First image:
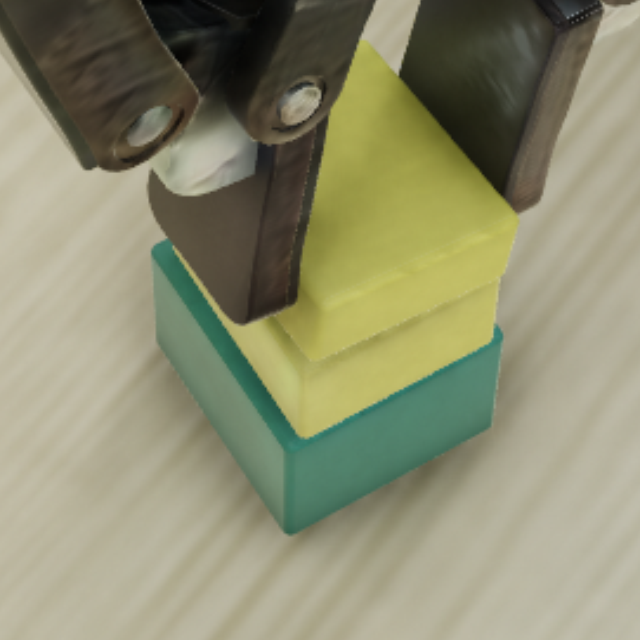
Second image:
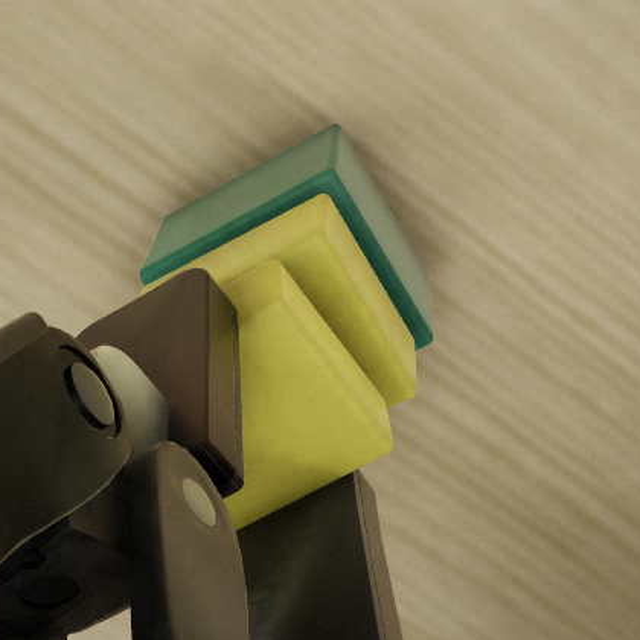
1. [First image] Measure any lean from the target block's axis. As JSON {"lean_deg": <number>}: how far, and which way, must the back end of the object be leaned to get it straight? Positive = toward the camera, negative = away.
{"lean_deg": 8}
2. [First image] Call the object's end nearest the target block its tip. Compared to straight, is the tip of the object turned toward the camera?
Yes
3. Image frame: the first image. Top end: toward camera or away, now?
away
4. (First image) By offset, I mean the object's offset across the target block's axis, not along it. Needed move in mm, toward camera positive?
-5 mm
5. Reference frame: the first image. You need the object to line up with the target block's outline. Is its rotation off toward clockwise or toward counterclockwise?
It's off toward counterclockwise.
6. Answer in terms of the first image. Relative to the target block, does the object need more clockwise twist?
Yes.
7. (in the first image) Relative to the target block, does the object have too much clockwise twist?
No.
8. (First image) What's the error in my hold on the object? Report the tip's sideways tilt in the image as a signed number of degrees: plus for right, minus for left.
-7°
